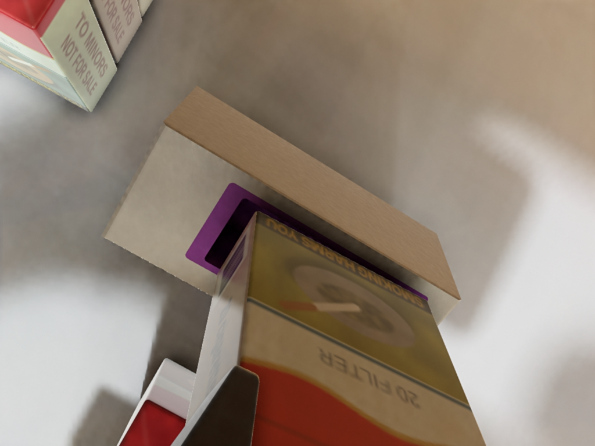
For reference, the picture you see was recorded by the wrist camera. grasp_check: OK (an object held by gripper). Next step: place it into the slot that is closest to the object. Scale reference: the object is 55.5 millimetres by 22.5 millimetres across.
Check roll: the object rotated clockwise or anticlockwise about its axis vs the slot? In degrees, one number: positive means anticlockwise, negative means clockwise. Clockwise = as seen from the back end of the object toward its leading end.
1
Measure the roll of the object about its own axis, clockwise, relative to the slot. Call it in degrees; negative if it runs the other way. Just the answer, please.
-1
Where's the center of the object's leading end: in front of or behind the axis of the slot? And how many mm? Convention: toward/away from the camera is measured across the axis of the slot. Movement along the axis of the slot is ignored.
1 mm in front
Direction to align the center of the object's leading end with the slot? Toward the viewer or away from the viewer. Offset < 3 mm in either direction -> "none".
none
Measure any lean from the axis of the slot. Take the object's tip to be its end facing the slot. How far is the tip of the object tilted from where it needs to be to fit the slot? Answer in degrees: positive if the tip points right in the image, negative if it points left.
-4°
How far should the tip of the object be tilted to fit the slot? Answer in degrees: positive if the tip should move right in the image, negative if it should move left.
+4°
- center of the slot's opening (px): [307, 277]
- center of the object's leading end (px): [324, 287]
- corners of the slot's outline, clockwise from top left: [243, 196], [410, 295], [364, 349], [203, 259]
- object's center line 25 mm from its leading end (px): [330, 339]
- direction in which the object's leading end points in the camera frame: [-0.02, -0.41, 0.91]
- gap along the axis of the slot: 7 mm
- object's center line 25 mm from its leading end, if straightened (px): [323, 340]
